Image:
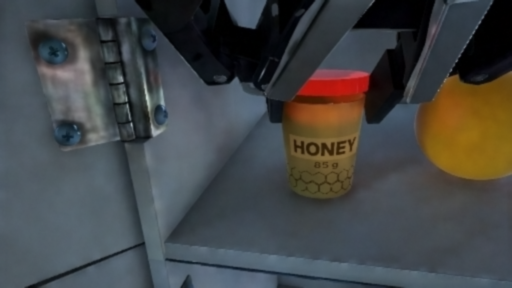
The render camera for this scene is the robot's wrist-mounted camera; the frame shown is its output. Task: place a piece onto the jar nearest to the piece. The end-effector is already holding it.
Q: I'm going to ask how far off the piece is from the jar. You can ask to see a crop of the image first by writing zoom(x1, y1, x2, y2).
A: zoom(240, 0, 390, 150)
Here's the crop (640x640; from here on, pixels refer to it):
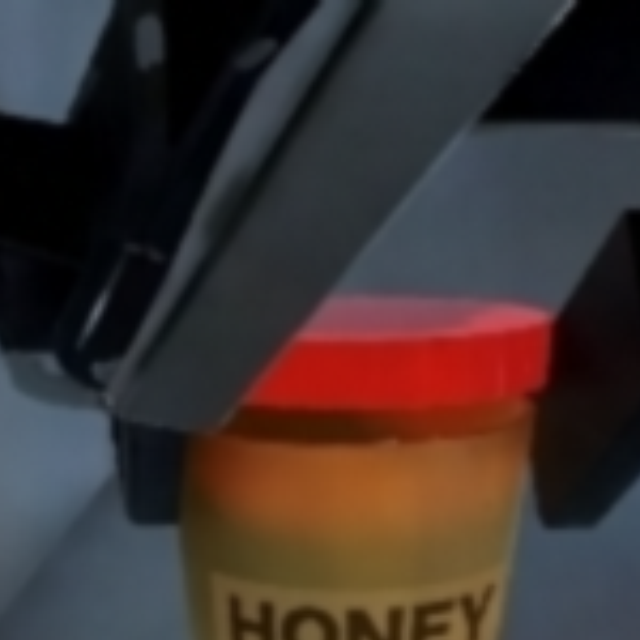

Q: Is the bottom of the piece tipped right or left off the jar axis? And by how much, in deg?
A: Left, 1°

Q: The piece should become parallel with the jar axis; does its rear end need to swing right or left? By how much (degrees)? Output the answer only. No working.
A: Left, 1°

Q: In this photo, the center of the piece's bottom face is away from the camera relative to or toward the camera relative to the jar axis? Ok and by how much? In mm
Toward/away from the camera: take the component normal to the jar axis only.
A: Can't tell exactly from this view: somewhere between 1.0 mm toward and 11.0 mm away. I'd look again from closer, or from another side.
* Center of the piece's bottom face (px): (346, 376)
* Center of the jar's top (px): (345, 404)
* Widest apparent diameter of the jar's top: 372 px
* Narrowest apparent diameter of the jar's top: 74 px
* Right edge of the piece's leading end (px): (550, 376)
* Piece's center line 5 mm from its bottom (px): (347, 337)
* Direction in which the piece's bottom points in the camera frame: [0.03, 0.95, 0.32]
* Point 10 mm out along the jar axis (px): (347, 323)
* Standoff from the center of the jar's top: 2.1 mm
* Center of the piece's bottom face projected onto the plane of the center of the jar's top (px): (345, 392)
